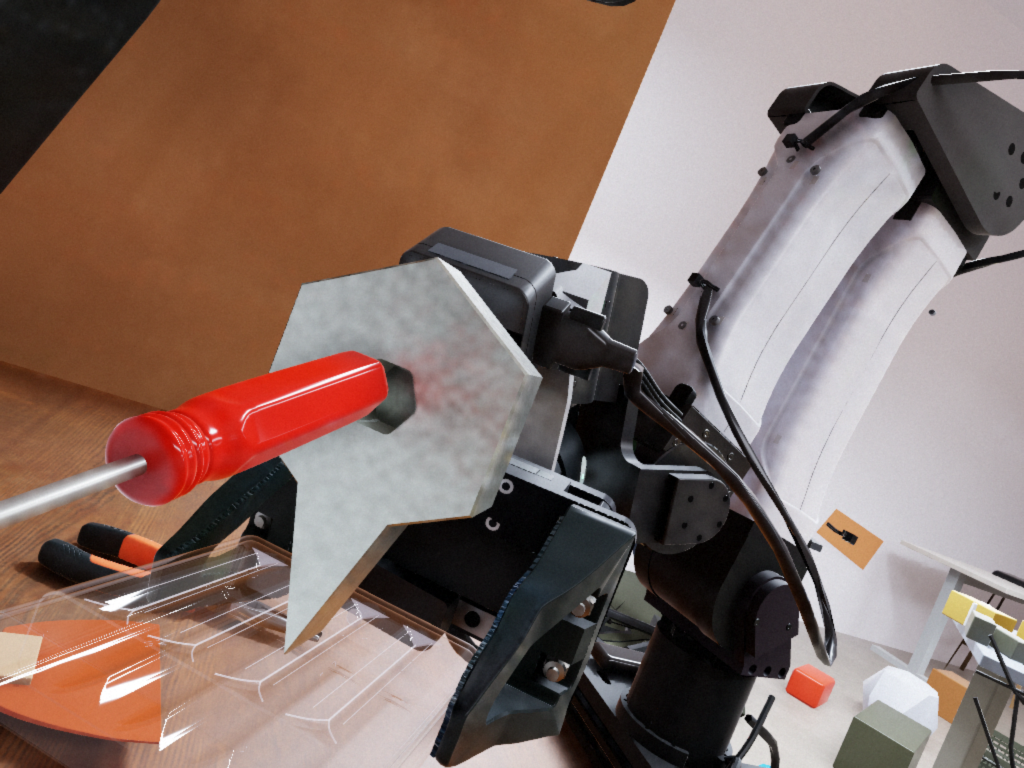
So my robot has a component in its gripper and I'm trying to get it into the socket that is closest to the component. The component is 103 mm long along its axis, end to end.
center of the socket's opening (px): (382, 396)
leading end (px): (364, 380)
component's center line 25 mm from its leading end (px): (283, 410)
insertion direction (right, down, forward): [0.22, 0.03, 0.98]
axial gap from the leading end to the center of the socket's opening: 10 mm
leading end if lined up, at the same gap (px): (360, 395)
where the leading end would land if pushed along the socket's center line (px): (387, 382)
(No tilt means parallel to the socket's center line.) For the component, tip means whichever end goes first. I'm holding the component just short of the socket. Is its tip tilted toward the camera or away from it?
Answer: Toward the camera.
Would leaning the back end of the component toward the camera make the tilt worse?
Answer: No
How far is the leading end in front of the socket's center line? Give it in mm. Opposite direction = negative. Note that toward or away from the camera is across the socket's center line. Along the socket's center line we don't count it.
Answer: 1
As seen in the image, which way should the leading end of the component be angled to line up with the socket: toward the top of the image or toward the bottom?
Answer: bottom
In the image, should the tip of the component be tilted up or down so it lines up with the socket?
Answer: down
